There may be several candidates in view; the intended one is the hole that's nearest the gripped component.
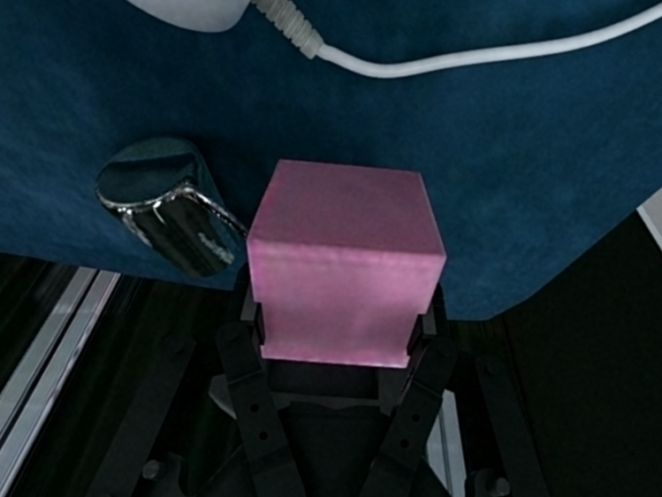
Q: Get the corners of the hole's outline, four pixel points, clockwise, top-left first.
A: (279, 294), (378, 303), (378, 400), (260, 391)
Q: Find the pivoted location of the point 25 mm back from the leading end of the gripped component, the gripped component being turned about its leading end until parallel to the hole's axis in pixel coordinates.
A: (340, 286)
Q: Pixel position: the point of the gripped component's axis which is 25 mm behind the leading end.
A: (341, 278)
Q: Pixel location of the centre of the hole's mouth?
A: (325, 343)
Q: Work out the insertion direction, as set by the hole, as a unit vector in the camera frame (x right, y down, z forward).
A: [-0.09, 0.55, 0.83]
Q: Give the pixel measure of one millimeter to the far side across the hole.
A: 1.4
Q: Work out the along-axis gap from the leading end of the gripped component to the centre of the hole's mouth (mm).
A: 40.4
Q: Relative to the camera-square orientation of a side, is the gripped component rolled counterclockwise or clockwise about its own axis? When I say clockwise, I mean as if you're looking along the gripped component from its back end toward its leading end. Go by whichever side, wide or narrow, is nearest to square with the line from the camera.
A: counterclockwise
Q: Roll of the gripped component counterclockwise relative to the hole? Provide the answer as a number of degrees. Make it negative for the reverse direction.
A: 1
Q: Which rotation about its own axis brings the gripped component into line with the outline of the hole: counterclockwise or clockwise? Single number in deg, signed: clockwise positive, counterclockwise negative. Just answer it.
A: 1
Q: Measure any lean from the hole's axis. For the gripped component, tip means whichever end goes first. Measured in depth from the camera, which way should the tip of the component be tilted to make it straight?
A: Away from the camera
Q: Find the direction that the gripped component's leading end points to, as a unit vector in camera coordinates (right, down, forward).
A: [-0.10, 0.72, 0.69]
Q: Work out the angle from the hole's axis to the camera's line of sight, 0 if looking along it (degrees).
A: 25
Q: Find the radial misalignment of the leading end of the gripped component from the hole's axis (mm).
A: 5.5
